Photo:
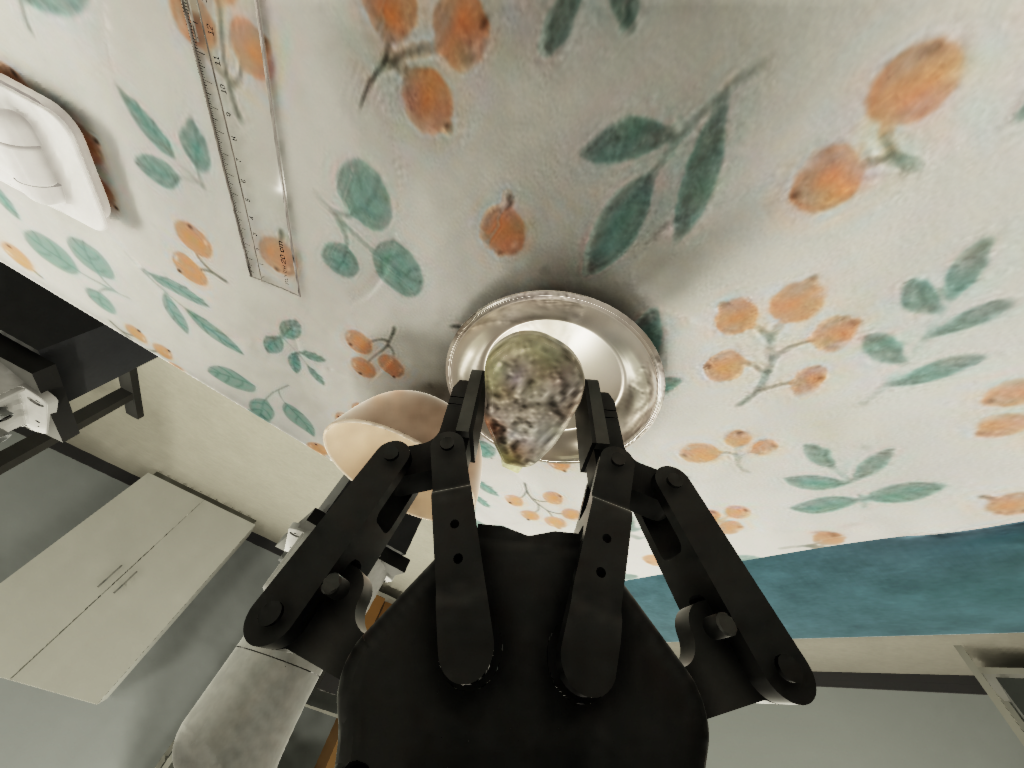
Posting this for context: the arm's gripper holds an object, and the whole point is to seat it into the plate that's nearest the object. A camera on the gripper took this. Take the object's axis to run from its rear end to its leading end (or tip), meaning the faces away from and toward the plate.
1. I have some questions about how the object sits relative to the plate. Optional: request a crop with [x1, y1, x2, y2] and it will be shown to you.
[370, 100, 860, 590]
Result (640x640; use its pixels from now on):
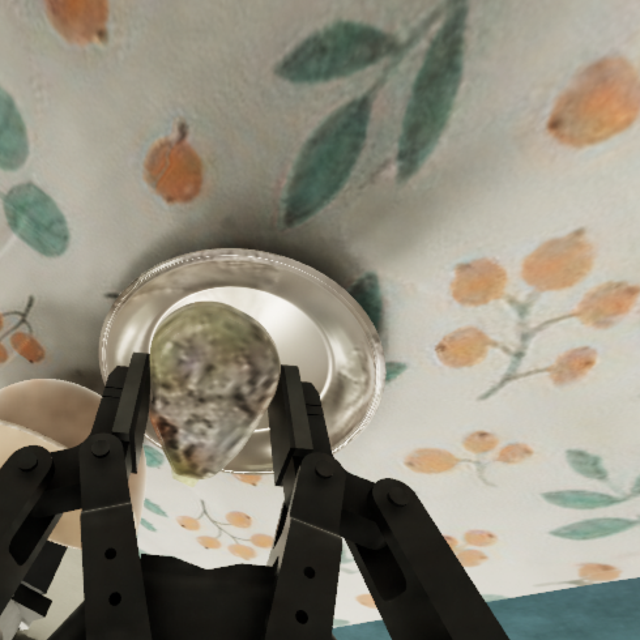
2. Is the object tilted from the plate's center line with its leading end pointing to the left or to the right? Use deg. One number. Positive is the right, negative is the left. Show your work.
Leading end at (209, 394)
10 mm back along its center line: (209, 412)
If it were straight, that would be at (205, 412)
The difference has a component of 4.0 px to the right
At about 2.73 px/mm, that's 4.0 / 2.73 = 1.5 mm
Its rear end leans asin(1.5 / 10) = 9° that way, so its leading end points to the left
=> -9
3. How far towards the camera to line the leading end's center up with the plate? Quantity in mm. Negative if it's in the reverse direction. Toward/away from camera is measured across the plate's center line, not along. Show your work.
Leading end at (209, 394), plate at (231, 385)
Gap along the axis ≈ 41.5 mm
Pushed straight in, it lands at (224, 336)
Its miss has a component of 47.1 px nearer to the camera
Scale that way ≈ 1.63 px/mm
Offset = 47.1 / 1.63 = 28.9 mm
=> -28.9
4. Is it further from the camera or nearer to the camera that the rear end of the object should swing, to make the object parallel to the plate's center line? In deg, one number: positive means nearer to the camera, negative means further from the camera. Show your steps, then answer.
Leading end at (209, 394)
10 mm back along its center line: (209, 412)
If it were straight, that would be at (205, 412)
The difference has a component of 0.7 px nearer to the camera
At about 1.93 px/mm, that's 0.7 / 1.93 = 0.4 mm
Its rear end leans asin(0.4 / 10) = 2° that way, so its leading end points further from the camera
=> -2
